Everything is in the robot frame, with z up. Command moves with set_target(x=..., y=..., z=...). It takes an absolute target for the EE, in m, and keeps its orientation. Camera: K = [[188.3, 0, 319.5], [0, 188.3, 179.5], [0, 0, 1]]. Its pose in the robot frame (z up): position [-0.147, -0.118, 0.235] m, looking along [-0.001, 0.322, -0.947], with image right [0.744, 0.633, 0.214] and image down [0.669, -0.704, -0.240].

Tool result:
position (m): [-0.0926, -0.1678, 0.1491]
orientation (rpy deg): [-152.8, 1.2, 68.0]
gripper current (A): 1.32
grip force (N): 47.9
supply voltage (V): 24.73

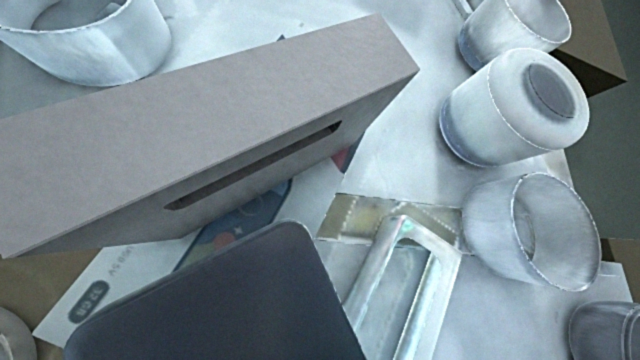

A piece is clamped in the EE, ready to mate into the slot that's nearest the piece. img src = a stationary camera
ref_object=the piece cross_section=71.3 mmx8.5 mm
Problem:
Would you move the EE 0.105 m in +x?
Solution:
set_target(x=0.0124, y=-0.1678, z=0.1491)

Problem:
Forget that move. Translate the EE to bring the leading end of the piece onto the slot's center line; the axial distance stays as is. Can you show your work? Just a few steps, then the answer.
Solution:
Now at [-0.0926, -0.1678, 0.1491]
Move by [0.0102, 0.0336, -0.0026]
x: -0.0926 + 0.0102 = -0.0824
y: -0.1678 + 0.0336 = -0.1342
z: 0.1491 - 0.0026 = 0.1465
Final answer: set_target(x=-0.0824, y=-0.1342, z=0.1465)
